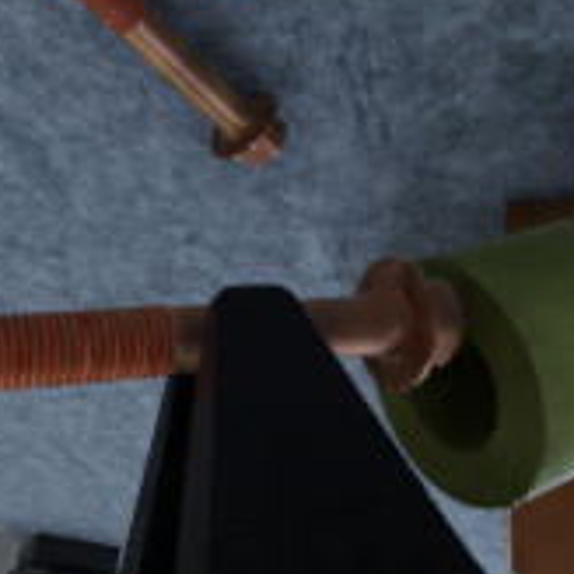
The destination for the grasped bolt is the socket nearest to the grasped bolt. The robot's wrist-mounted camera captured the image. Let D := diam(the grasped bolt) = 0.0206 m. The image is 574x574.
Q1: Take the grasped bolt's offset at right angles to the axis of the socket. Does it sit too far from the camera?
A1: No.
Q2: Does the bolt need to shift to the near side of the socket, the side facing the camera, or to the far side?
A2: far
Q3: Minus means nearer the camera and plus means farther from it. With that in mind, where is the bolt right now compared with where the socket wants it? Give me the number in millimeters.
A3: -8.4 mm
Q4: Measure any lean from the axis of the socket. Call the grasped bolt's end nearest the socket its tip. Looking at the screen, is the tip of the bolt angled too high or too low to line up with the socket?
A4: Too low
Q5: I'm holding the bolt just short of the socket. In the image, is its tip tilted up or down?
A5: Down
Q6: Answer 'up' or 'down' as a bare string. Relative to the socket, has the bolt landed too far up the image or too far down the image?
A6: up
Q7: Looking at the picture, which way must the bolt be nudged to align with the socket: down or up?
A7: Down
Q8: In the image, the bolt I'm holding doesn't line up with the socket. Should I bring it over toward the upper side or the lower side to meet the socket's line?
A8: lower
